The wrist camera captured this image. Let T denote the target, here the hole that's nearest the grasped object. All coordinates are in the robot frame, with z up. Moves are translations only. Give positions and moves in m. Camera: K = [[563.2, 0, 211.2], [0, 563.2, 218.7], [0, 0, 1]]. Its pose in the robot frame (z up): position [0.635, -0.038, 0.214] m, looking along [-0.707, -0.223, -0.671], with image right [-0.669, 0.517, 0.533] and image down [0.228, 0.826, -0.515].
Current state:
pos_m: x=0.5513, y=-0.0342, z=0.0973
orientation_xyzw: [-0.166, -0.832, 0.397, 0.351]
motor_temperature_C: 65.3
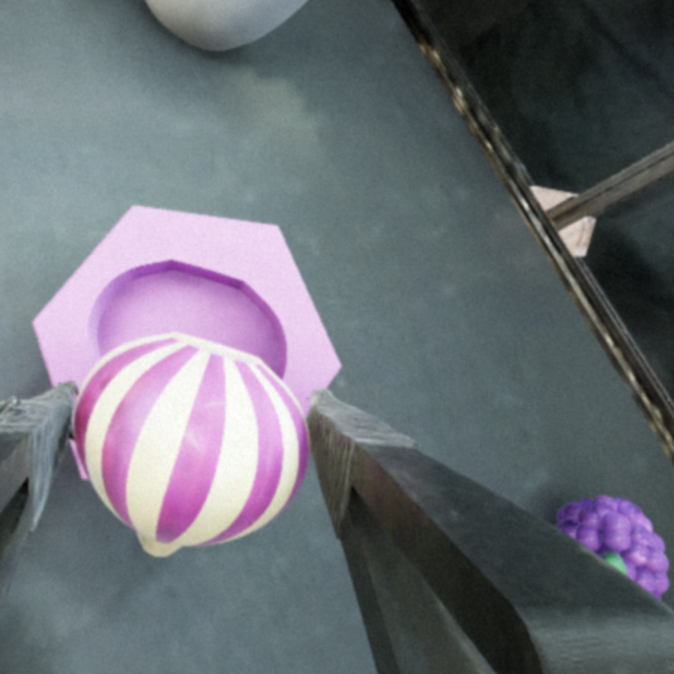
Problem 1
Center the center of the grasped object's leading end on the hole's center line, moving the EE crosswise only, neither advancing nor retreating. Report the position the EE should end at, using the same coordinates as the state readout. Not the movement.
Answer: x=0.5433, y=-0.0543, z=0.1033
